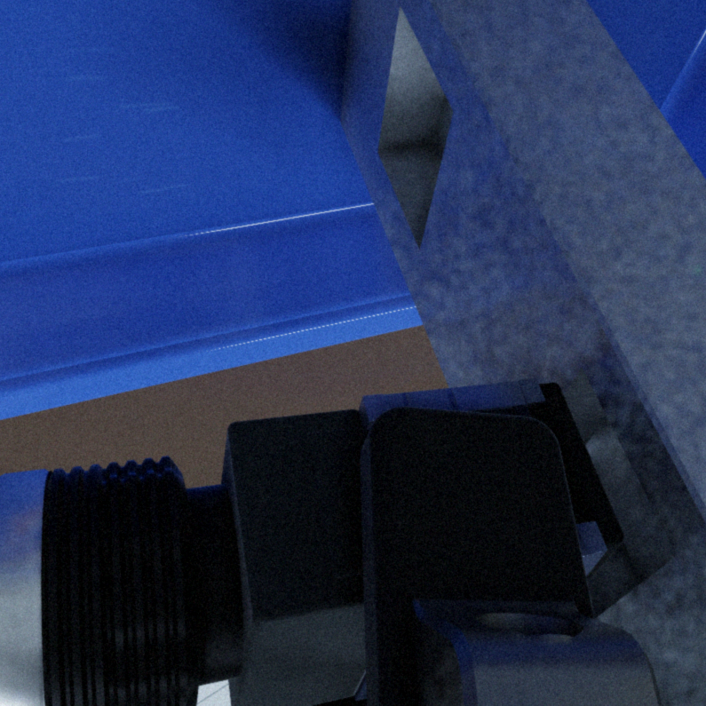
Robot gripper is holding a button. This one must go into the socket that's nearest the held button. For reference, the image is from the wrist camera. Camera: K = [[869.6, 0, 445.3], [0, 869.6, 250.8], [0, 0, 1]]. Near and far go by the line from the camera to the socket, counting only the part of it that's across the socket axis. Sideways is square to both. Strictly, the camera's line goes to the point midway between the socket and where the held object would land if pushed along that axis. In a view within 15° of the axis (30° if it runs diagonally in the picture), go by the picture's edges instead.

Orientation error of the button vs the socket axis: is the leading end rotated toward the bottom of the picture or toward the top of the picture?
down

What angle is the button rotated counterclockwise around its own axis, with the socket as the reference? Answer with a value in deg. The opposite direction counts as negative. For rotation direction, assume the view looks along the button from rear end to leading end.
+8

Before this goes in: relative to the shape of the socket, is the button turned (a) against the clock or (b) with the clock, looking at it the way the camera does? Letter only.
a

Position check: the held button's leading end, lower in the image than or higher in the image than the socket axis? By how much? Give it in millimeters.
0 mm

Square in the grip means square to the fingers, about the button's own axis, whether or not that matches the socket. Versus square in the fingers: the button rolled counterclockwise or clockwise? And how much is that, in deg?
1 degree counterclockwise

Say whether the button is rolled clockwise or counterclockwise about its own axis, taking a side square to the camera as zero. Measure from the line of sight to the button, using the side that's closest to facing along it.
counterclockwise

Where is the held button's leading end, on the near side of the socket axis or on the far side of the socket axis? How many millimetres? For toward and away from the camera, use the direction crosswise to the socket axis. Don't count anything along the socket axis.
2 mm to the far side

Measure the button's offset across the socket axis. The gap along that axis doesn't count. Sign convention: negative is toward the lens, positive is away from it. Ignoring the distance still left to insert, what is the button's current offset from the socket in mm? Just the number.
2

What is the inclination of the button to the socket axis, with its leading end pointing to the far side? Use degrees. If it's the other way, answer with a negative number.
+5

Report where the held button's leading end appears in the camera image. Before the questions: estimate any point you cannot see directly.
(545, 522)

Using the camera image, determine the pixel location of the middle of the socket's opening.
(581, 507)

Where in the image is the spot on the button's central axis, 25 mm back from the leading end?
(364, 553)

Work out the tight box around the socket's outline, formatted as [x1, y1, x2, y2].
[515, 366, 676, 628]

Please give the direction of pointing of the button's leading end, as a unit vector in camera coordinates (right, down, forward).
[0.93, -0.04, 0.36]

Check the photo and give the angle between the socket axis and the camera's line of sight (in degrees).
67

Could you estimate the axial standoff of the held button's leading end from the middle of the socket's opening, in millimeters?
5

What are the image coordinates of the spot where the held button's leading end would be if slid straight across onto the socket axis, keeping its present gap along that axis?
(551, 517)

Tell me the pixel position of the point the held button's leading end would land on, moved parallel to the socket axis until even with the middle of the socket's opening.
(576, 512)

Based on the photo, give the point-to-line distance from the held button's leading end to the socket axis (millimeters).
2
